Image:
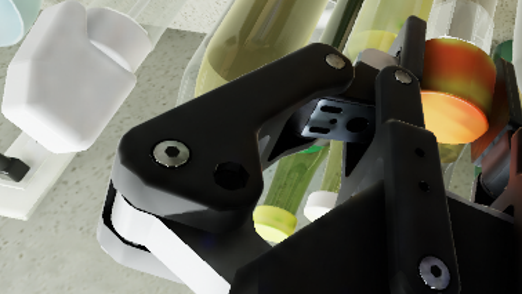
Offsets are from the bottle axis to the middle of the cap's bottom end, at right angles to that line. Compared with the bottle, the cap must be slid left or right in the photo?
Left

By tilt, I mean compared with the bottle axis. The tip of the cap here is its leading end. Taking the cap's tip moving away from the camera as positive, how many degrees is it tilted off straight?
-2°

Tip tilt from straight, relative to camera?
2° toward the camera.
